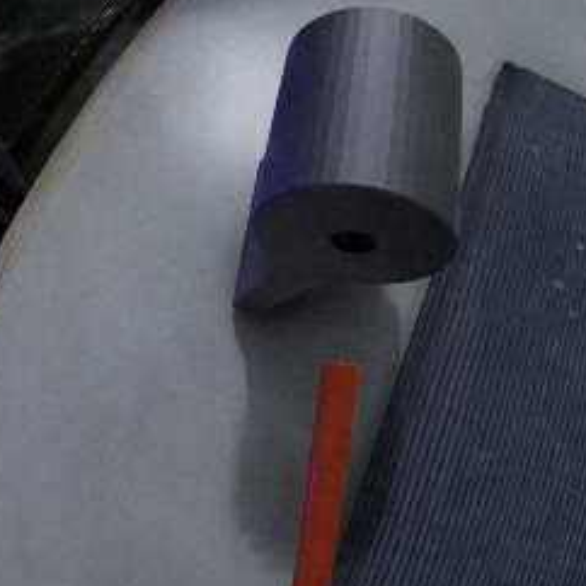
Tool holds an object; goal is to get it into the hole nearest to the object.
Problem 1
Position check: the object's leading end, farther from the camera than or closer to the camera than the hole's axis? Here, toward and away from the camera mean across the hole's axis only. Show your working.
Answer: Leading end at [340, 364], hole at [353, 242]
Gap along the axis ≈ 31.4 mm
Pushed straight in, it lands at [356, 238]
Its miss has a component of 4.9 px closer to the camera
Scale that way ≈ 1.97 px/mm
Offset = 4.9 / 1.97 = 2.5 mm
Answer: closer

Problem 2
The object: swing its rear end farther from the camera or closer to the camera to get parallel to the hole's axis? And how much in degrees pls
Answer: closer, 9°

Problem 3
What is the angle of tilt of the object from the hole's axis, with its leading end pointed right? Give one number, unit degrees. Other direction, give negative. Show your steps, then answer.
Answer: Leading end at [340, 364]
30 mm back along its center line: [322, 500]
If it were straight, that would be at [323, 501]
The difference has a component of 1.6 px left
At about 4.66 px/mm, that's 1.6 / 4.66 = 0.3 mm
Its rear end leans asin(0.3 / 30) = 1° that way, so its leading end points right
Answer: 1
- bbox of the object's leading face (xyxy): [321, 360, 360, 367]
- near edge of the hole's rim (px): [354, 231]
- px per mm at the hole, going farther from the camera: 1.9
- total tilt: 9°
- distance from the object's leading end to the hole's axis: 2.5 mm
